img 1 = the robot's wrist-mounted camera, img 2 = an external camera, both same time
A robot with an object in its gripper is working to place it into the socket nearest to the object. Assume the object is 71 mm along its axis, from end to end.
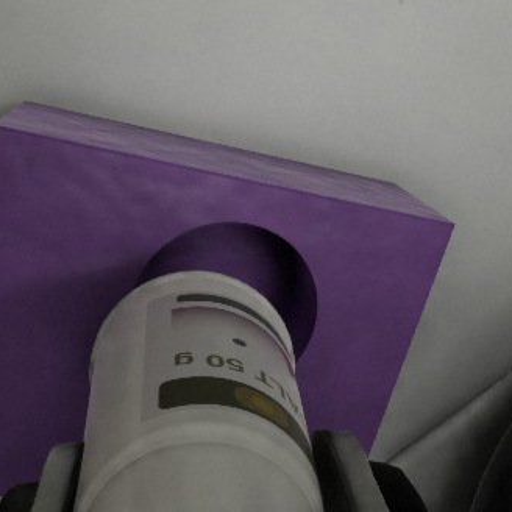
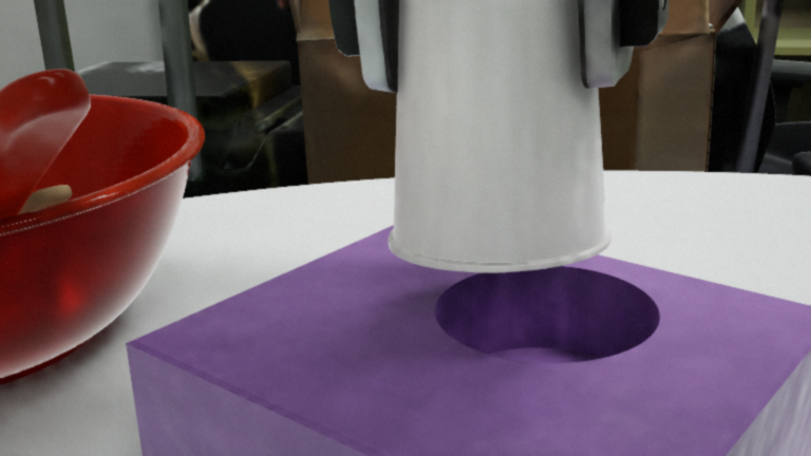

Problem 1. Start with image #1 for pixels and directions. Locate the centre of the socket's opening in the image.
(223, 315)

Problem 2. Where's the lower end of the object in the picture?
(192, 368)

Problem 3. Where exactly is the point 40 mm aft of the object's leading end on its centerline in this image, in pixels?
(194, 487)

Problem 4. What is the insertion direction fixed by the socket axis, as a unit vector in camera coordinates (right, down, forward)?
[-0.09, -0.29, 0.95]

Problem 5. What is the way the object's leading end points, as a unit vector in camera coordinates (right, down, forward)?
[-0.02, -0.21, 0.98]

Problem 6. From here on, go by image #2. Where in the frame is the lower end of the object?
(499, 244)

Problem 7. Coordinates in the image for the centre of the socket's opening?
(545, 308)

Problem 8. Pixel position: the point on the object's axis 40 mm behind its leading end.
(494, 48)

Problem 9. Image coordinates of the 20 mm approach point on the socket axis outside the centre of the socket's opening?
(548, 220)

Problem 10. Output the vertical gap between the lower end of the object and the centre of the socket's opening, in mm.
15 mm

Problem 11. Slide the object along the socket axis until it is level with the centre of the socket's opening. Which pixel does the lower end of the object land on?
(498, 310)

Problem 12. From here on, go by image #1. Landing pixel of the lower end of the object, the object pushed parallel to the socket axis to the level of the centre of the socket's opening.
(187, 334)

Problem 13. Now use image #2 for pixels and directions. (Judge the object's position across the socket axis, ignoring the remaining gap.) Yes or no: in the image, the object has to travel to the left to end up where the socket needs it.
No

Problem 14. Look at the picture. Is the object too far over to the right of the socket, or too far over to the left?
left

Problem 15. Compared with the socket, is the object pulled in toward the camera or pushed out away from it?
Pulled in

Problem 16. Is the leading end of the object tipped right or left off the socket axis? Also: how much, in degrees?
Right, 2.2°

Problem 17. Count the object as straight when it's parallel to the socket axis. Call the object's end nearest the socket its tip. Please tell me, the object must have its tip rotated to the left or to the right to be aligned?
To the left.

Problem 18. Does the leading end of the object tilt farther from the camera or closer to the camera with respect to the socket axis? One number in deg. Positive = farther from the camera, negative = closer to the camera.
-6.1

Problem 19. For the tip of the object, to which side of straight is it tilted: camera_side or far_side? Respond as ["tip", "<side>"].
["tip", "camera_side"]
